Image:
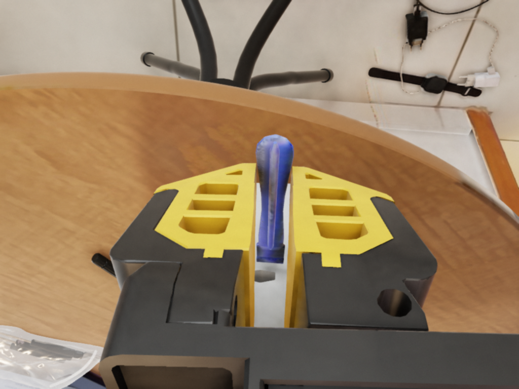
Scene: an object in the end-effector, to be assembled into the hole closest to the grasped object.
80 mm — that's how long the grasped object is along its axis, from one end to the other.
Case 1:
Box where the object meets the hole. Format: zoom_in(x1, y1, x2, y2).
zoom_in(230, 170, 350, 290)
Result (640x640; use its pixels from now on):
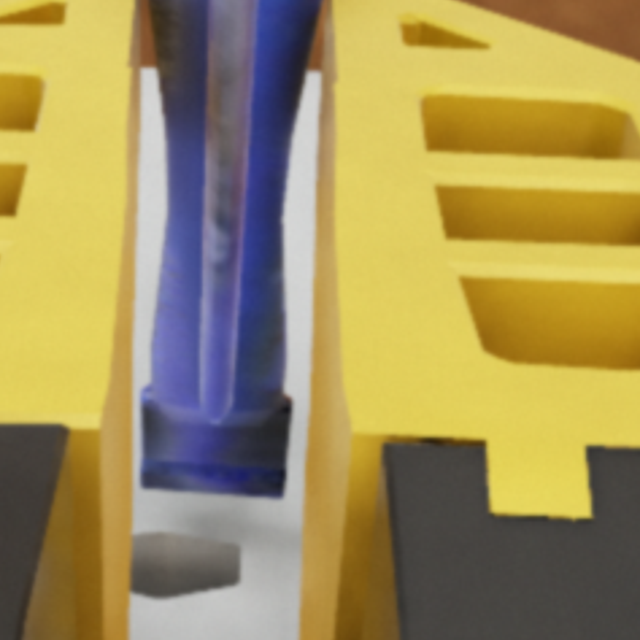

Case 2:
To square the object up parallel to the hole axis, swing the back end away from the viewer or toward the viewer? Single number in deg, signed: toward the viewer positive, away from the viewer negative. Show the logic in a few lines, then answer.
If it were straight, the object would be seen about 33° from end-on
It's seen about 24° from end-on
Its back end leans 33 - 24 = 9° toward the viewer, so its leading end points away from the viewer
=> -9

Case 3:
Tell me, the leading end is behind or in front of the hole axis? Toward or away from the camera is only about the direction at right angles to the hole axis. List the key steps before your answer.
Leading end at [213, 477], hole at [161, 565]
Gap along the axis ≈ 9.0 mm
Pushed straight in, it lands at [212, 539]
Its miss has a component of 25.8 px away from the viewer
Scale that way ≈ 10.71 px/mm
Offset = 25.8 / 10.71 = 2.4 mm
=> Behind

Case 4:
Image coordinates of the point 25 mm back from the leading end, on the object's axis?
[219, 330]

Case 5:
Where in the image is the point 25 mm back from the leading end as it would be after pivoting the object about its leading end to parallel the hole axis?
[215, 283]
